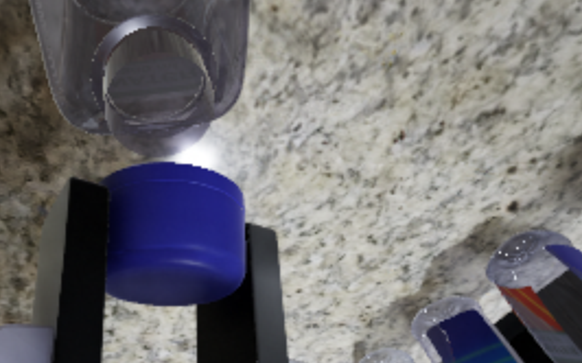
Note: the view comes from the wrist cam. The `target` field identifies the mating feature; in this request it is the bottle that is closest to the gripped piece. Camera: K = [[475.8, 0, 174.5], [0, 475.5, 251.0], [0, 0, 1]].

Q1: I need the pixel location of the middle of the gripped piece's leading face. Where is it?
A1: (168, 203)

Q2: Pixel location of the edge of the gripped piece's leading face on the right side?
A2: (244, 200)

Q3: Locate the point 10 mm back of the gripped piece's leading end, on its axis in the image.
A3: (167, 247)

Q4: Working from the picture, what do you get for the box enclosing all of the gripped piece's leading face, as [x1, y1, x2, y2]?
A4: [92, 160, 244, 234]

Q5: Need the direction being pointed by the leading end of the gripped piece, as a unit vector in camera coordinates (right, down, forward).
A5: [0.02, -0.92, 0.39]

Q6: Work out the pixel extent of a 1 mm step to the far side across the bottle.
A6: 4.1

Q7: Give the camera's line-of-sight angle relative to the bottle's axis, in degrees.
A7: 27.1

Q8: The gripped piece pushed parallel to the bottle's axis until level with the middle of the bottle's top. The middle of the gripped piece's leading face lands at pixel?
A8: (157, 142)

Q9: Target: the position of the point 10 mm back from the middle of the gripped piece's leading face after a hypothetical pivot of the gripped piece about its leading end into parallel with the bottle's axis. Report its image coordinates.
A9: (173, 235)

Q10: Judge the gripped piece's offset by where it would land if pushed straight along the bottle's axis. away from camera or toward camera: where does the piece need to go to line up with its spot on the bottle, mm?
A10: toward camera, 8 mm

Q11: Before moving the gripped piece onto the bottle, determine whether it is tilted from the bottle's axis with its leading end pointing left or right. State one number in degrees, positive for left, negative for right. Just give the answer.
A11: -10.4

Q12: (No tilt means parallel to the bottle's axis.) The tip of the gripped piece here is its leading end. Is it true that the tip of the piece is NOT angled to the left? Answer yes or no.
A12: yes

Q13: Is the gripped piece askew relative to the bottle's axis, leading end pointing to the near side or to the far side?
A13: near side

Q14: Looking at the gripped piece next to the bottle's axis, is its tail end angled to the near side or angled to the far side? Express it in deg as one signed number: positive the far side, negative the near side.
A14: 22.5

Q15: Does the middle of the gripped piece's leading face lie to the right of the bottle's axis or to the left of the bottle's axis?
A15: left
